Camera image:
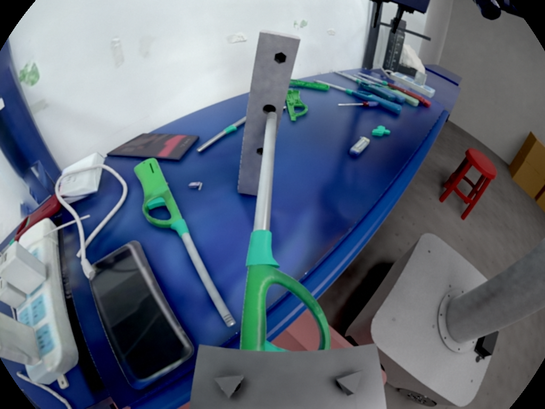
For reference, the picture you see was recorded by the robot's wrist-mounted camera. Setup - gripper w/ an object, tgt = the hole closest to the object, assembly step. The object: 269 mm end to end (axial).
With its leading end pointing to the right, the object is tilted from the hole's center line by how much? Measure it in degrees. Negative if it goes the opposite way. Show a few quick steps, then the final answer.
Leading end at [272, 114]
50 mm back along its center line: [270, 155]
If it were straight, that would be at [268, 146]
The difference has a component of 2.6 px to the right
At about 1.45 px/mm, that's 2.6 / 1.45 = 1.8 mm
Its tail end leans asin(1.8 / 50) = 2° that way, so its leading end points to the left
=> -2

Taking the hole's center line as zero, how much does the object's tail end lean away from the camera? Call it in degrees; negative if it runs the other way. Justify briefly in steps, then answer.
If it were straight, the object would be seen about 26° from end-on
It's seen about 36° from end-on
Its tail end leans 36 - 26 = 10° further from the camera, so its leading end points nearer to the camera
=> 10
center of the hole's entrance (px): [269, 109]
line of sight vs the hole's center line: 25°
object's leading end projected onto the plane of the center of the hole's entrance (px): [272, 111]
